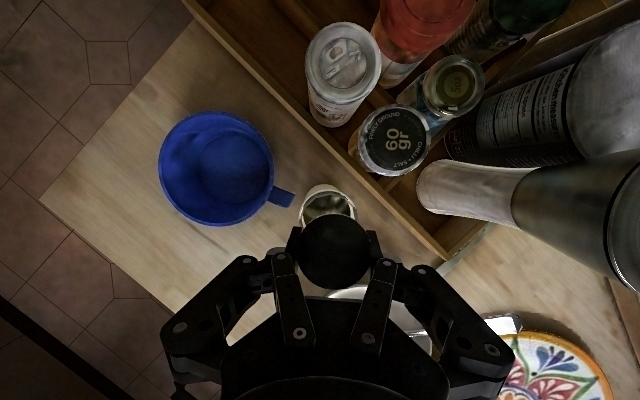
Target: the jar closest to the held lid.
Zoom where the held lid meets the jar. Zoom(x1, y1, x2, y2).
zoom(220, 160, 390, 330)
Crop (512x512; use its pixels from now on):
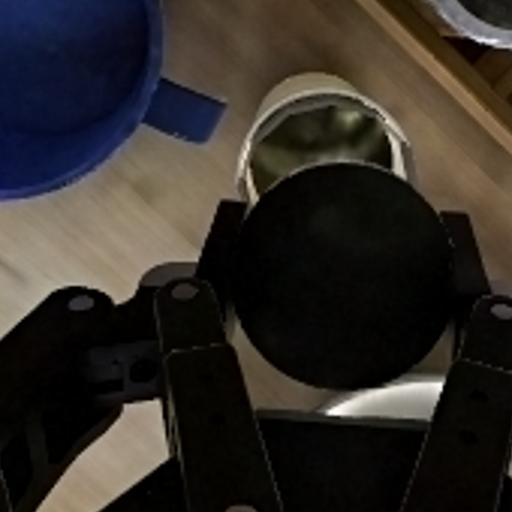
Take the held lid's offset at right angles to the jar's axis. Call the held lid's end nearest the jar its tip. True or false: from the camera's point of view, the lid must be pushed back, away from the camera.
False
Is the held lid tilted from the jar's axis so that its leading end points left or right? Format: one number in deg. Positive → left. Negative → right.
-2
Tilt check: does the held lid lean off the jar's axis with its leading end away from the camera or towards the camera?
Away
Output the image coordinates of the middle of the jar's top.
(329, 190)
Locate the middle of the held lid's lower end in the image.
(341, 264)
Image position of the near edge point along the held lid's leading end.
(318, 160)
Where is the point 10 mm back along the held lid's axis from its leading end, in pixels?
(342, 273)
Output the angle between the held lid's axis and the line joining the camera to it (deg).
11
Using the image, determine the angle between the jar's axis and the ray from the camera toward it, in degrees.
13
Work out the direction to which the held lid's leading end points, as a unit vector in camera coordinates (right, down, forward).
[0.04, -0.01, 1.00]
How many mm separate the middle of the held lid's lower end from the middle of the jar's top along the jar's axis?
Can't tell exactly when looking along the axis: roughly 0 to 10 mm. A side view would settle it.
